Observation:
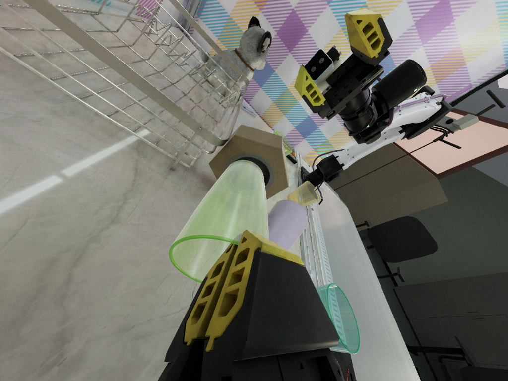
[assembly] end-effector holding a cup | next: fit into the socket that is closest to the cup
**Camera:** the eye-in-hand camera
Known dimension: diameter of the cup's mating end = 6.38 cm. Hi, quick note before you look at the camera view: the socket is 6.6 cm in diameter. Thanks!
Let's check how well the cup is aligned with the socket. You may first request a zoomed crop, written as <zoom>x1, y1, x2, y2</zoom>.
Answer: <zoom>170, 120, 330, 280</zoom>
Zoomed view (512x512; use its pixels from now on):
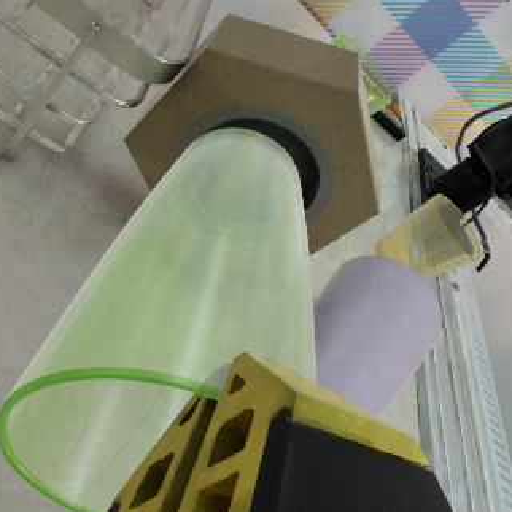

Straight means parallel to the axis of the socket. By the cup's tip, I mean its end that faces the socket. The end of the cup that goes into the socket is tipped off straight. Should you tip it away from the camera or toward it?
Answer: toward

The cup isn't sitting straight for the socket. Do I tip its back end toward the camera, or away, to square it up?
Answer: Away
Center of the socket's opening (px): (253, 177)
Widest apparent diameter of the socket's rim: 132 px
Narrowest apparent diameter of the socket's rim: 106 px

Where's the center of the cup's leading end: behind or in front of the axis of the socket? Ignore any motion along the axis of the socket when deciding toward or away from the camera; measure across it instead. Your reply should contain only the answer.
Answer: In front

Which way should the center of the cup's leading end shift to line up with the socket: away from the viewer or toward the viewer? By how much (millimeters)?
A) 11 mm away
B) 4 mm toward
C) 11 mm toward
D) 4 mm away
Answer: D
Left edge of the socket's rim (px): (190, 158)
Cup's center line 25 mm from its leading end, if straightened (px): (229, 215)
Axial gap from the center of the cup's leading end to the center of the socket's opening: 12 mm
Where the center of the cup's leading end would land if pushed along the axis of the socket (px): (243, 167)
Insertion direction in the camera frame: [0.14, -0.65, 0.75]
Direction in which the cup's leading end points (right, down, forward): [0.11, -0.61, 0.79]
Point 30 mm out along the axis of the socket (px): (243, 214)
